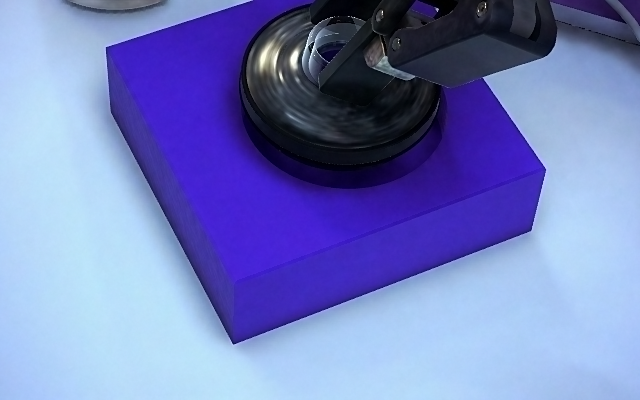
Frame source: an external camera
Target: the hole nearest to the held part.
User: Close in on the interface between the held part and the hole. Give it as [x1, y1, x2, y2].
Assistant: [120, 0, 510, 390]
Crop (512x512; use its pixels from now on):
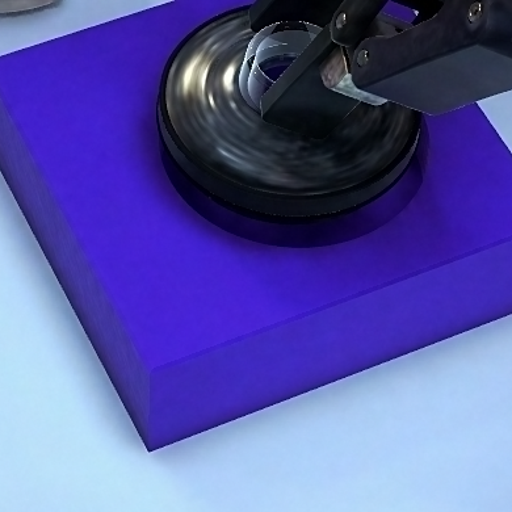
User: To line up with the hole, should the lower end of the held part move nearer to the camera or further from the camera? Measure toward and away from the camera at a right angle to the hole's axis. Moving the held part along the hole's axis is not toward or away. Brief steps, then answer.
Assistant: Bottom at (286, 131), hole at (294, 139)
Gap along the axis ≈ 13.2 mm
Pushed straight in, it lands at (284, 160)
Its miss has a component of 21.5 px nearer to the camera
Scale that way ≈ 2.56 px/mm
Offset = 21.5 / 2.56 = 8.4 mm
Final answer: Further
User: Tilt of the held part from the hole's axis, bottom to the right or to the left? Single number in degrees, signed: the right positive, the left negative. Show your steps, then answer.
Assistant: Bottom at (286, 131)
30 mm back along its center line: (295, 63)
If it were straight, that would be at (292, 64)
The difference has a component of 2.4 px to the right
At about 3.51 px/mm, that's 2.4 / 3.51 = 0.7 mm
Its upper end leans asin(0.7 / 30) = 1° that way, so its bottom points to the left
Final answer: -1
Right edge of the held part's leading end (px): (403, 143)
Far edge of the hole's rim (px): (303, 38)
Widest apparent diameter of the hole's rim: 272 px
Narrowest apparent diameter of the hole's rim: 208 px
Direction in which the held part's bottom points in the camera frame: [-0.07, 0.60, 0.80]
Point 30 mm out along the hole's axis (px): (300, 73)
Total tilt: 1°
